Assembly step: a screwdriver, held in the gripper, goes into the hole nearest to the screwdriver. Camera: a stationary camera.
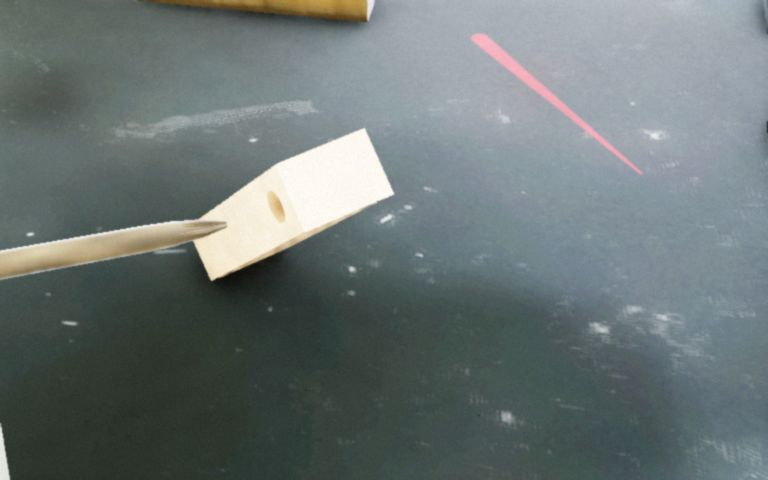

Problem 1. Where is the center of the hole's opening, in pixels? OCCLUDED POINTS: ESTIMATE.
[276, 207]

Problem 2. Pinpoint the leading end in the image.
[226, 224]

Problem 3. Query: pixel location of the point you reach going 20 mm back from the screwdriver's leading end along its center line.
[143, 239]

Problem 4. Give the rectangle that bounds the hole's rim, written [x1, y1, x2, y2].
[267, 190, 285, 223]

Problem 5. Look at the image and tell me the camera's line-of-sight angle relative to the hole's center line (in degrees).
70

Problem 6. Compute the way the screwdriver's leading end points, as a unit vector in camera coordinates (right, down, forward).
[0.88, -0.17, 0.44]

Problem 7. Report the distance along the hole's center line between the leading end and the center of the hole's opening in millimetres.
13 mm

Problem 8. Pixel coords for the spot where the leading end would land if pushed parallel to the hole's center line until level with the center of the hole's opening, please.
[274, 204]

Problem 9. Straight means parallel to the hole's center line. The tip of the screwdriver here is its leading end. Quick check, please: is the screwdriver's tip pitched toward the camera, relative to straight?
No

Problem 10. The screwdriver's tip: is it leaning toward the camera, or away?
away

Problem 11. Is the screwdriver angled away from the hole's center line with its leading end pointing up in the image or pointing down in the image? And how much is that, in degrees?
12° down

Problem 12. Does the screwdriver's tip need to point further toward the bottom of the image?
No

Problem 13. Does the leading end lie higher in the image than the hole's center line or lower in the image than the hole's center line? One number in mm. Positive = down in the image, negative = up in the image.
-1

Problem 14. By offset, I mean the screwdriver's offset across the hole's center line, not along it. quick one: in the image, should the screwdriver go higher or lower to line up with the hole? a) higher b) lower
b
